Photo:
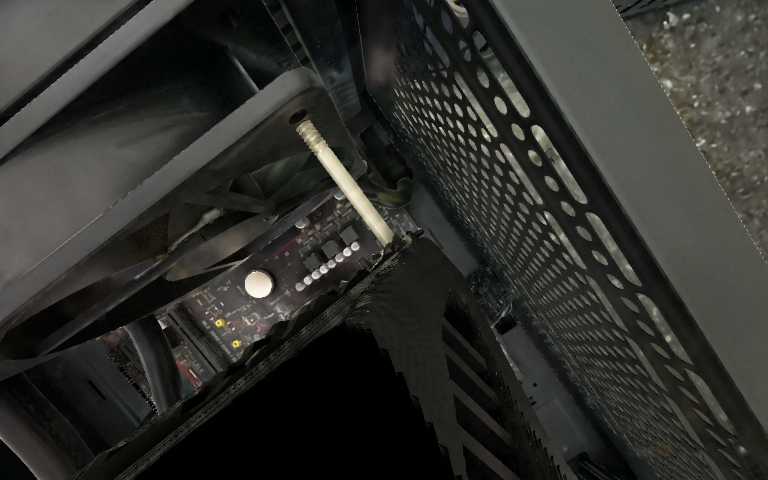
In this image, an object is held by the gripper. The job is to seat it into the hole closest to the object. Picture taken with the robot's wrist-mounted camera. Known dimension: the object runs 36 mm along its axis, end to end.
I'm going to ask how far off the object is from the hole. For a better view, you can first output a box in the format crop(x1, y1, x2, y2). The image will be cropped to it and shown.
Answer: crop(260, 80, 430, 250)
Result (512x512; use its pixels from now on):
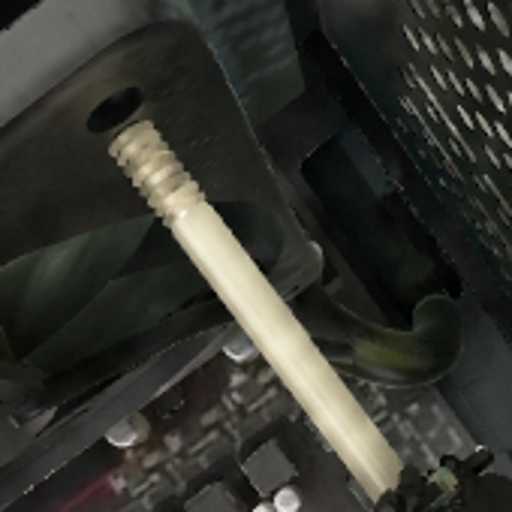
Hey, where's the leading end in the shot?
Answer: [126, 132]
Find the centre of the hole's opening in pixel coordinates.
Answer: [115, 109]
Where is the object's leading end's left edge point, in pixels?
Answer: [105, 148]
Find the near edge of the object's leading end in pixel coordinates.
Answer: [120, 124]
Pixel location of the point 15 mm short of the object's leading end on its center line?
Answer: [266, 319]
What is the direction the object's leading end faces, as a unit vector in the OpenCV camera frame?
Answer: [-0.60, -0.80, -0.10]
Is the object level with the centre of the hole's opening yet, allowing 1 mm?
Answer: yes
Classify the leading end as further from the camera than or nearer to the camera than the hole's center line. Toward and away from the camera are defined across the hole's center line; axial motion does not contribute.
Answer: further
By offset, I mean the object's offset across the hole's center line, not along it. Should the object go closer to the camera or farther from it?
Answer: Closer
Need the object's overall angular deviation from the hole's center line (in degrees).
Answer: 0.9
